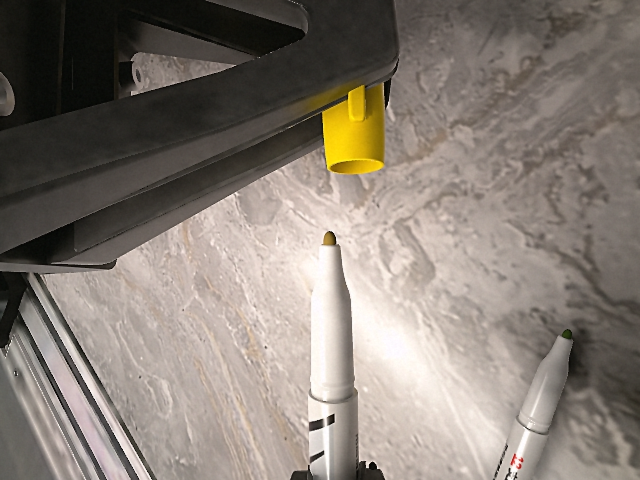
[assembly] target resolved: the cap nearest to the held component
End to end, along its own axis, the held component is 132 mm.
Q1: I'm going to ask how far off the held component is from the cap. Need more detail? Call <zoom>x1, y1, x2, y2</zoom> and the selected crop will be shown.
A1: <zoom>200, 90, 510, 400</zoom>
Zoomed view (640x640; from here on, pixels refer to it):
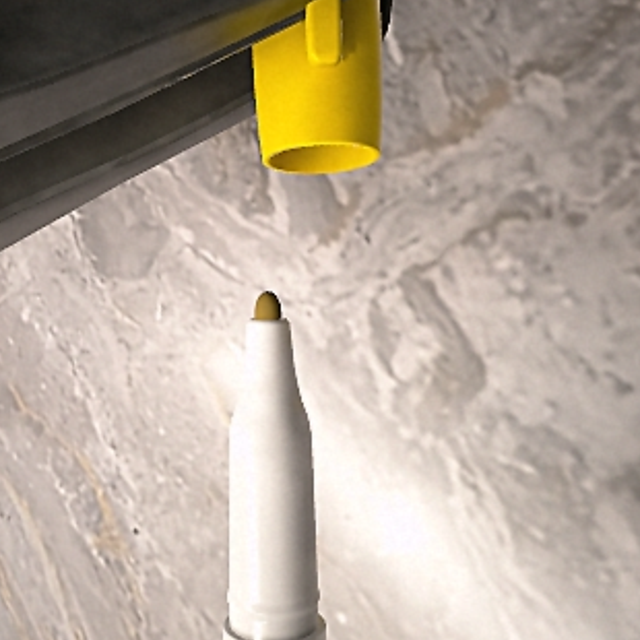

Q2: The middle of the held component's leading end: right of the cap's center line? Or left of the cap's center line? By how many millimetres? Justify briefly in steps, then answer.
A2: Leading end at (267, 290), cap at (321, 159)
Gap along the axis ≈ 11.6 mm
Pushed straight in, it lands at (263, 170)
Its miss has a component of 58.9 px left
Scale that way ≈ 10.72 px/mm
Offset = 58.9 / 10.72 = 5.5 mm
Answer: Left, 5.5 mm

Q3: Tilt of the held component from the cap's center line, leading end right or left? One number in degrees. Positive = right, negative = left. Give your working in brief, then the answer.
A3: Leading end at (267, 290)
30 mm back along its center line: (273, 599)
If it were straight, that would be at (280, 620)
The difference has a component of 7.8 px left
At about 10.67 px/mm, that's 7.8 / 10.67 = 0.7 mm
Its back end leans asin(0.7 / 30) = 1° that way, so its leading end points right
Answer: 1

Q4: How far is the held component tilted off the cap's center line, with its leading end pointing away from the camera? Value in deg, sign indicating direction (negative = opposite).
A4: -11
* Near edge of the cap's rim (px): (322, 144)
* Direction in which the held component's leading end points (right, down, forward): [-0.02, -1.00, -0.10]
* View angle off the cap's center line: 75°
